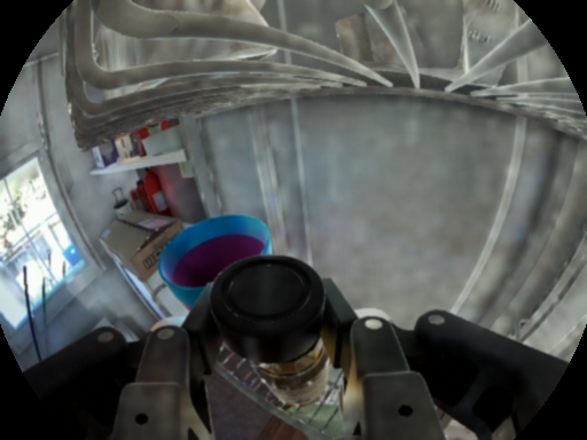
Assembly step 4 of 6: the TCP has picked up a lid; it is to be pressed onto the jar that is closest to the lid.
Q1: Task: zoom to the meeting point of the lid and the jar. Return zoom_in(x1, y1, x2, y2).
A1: zoom_in(180, 240, 370, 430)
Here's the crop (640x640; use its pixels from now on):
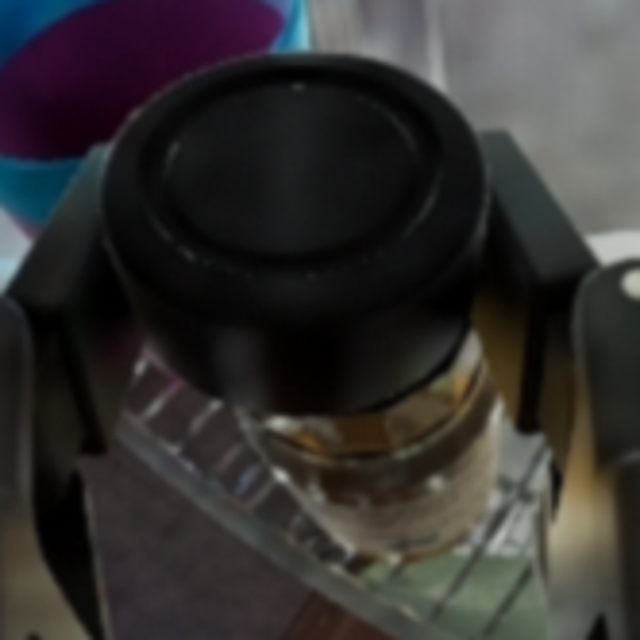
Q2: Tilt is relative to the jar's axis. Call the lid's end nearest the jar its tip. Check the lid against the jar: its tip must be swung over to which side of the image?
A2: Right
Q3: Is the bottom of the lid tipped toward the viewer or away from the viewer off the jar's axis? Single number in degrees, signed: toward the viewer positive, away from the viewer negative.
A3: 3
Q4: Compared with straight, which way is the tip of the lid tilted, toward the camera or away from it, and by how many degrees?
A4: Toward the camera, 3°
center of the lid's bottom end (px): (304, 267)
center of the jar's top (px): (337, 290)
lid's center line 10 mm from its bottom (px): (297, 216)
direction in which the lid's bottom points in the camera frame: [0.01, 0.90, 0.44]
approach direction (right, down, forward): [0.11, 0.85, 0.51]
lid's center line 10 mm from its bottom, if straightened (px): (288, 221)
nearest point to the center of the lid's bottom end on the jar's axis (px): (329, 262)
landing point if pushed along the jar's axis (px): (313, 294)
